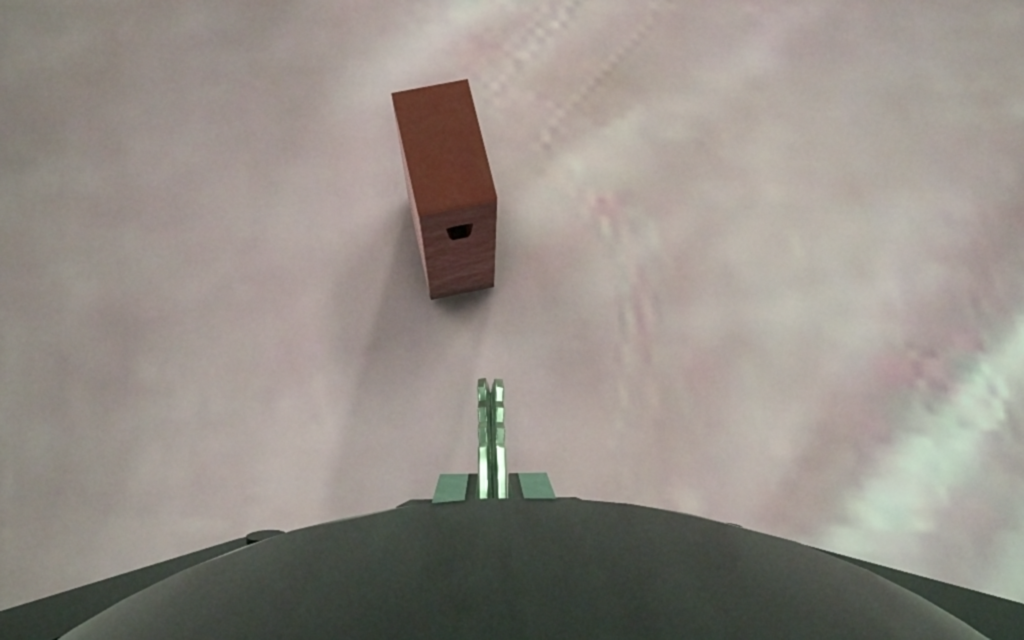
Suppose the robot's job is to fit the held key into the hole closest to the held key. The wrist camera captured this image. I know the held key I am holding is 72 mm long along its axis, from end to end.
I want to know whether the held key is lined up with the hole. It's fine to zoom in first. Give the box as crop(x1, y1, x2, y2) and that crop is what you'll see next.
crop(250, 120, 700, 570)
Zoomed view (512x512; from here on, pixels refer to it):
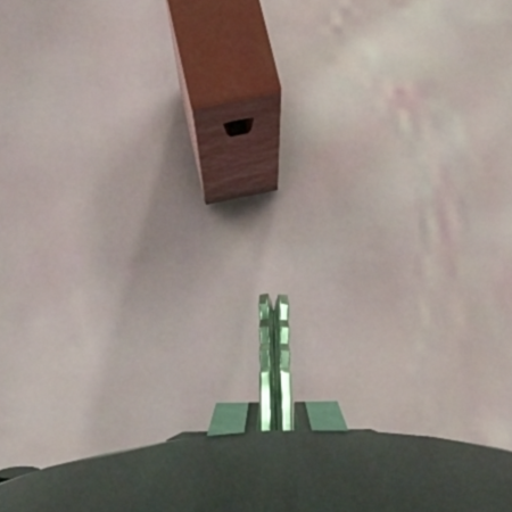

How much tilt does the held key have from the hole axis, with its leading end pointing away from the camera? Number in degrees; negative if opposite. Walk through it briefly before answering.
If it were straight, the held key would be seen about 76° from end-on
It's seen about 50° from end-on
Its back end leans 76 - 50 = 26° towards the camera, so its leading end points away from the camera
Answer: 26

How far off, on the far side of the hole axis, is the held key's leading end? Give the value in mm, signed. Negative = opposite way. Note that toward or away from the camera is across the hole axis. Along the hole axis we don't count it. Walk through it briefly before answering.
Leading end at (273, 301), hole at (238, 127)
Gap along the axis ≈ 34.9 mm
Pushed straight in, it lands at (232, 124)
Its miss has a component of 4.4 px towards the camera
Scale that way ≈ 2.12 px/mm
Offset = 4.4 / 2.12 = 2.1 mm
Answer: -2.1

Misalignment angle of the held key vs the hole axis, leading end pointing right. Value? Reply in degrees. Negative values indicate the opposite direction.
9

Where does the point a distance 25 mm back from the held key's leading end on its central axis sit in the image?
(275, 419)

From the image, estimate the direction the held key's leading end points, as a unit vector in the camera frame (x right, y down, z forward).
[-0.03, -0.72, 0.69]

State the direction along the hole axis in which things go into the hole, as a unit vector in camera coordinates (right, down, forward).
[-0.23, -0.93, 0.30]

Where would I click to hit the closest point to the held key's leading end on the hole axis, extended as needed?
(279, 302)
